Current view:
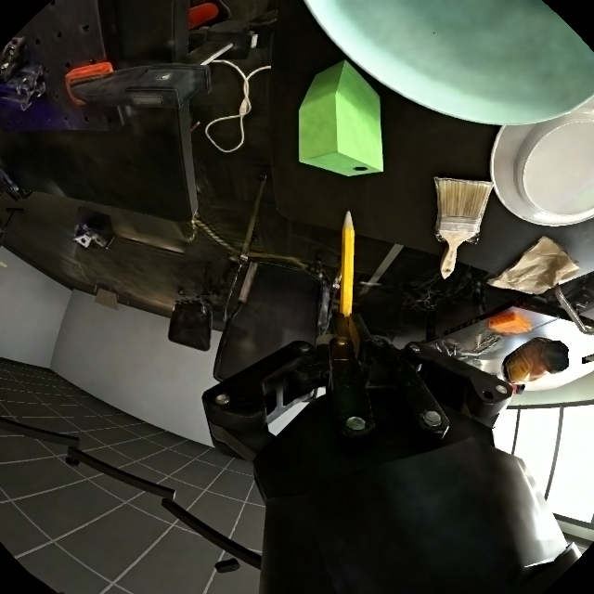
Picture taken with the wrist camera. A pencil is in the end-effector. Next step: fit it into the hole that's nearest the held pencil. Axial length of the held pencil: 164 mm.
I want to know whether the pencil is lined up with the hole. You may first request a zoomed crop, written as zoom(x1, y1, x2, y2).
zoom(280, 150, 410, 280)
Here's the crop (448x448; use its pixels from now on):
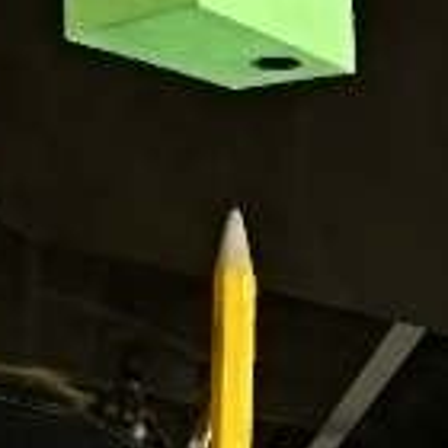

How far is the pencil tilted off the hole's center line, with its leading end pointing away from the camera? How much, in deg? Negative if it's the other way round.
+5.3

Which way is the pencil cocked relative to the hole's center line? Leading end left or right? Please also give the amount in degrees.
Right, 0.2°
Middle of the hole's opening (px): (275, 63)
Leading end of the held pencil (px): (234, 197)
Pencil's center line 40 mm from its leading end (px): (230, 412)
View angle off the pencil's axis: 77.6°
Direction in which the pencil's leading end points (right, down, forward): [0.02, -0.99, -0.12]

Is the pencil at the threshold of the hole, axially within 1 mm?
No
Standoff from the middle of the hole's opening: 26.1 mm
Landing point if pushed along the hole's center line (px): (232, 62)
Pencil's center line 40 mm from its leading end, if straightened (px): (232, 411)
